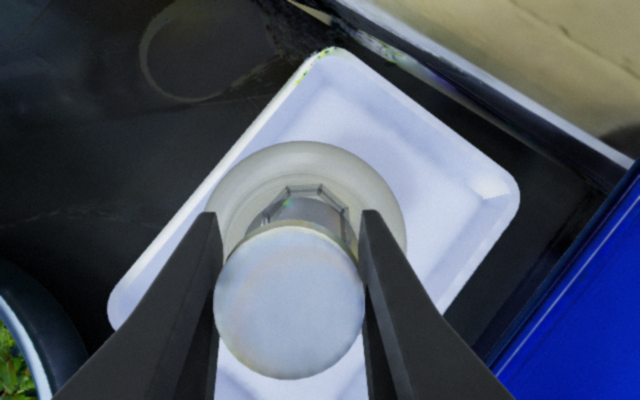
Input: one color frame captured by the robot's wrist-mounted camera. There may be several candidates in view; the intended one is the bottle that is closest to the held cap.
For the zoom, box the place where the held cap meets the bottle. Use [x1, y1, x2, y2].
[100, 70, 430, 400]
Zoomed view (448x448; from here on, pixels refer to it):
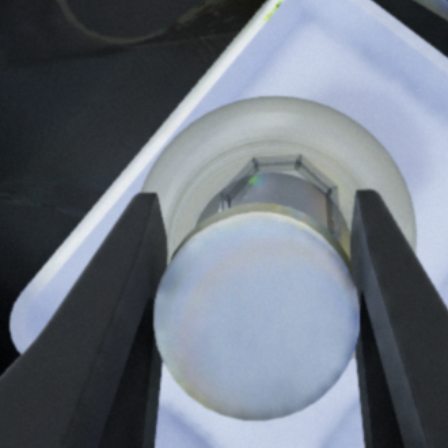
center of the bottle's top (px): (280, 213)
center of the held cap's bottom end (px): (260, 300)
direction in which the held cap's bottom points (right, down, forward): [-0.02, 0.03, 1.00]
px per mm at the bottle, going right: 5.0
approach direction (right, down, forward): [-0.04, 0.13, 0.99]

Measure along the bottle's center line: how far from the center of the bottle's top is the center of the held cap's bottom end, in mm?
Hard to tell from nearly end-on: roughly 18 to 34 mm. A look from the side would help.
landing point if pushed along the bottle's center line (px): (261, 296)

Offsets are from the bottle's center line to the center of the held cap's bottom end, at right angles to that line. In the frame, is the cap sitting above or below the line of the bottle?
Below

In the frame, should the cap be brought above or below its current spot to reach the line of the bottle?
Above

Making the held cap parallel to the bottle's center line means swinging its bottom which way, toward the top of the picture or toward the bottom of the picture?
down

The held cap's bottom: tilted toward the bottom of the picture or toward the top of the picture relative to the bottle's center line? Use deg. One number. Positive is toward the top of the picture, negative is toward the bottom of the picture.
6
